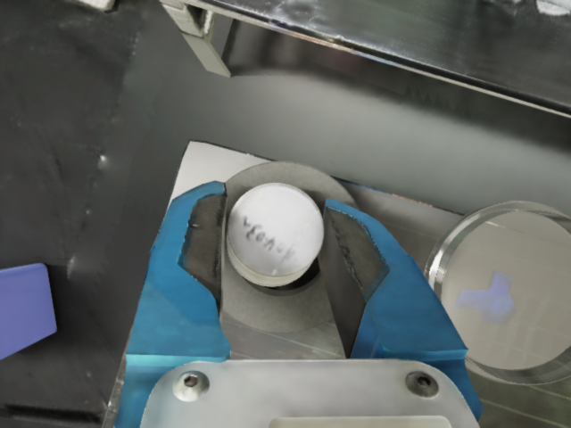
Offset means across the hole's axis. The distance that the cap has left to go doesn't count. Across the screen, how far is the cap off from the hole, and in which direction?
3.7 mm to the left

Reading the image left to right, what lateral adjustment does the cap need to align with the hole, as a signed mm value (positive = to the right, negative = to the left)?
+3.7 mm

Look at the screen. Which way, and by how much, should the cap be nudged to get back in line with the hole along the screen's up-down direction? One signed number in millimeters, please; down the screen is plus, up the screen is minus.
+3.8 mm

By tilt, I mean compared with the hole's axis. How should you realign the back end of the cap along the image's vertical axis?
Tilt it down

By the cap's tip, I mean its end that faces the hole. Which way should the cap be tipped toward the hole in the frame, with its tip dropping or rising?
rising

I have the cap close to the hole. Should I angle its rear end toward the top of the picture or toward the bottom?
Bottom

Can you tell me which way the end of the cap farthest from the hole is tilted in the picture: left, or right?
Right

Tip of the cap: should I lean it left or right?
Right.
